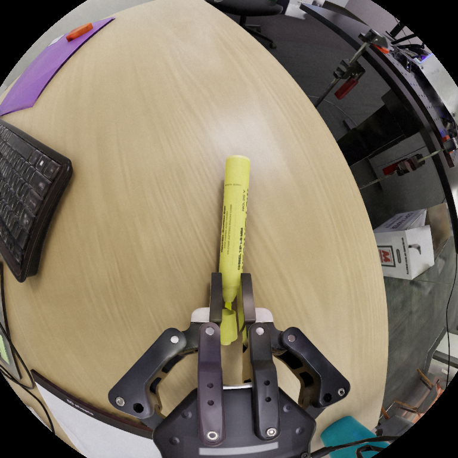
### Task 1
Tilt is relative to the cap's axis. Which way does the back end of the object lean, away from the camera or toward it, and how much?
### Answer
Toward the camera, 6 degrees.
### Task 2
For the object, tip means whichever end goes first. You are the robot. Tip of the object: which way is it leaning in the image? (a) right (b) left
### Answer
b
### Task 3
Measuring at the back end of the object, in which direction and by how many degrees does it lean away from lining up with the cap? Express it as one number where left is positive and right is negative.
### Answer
-3°
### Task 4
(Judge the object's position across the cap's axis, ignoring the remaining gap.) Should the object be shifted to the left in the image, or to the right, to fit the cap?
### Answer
It should be shifted to the left.
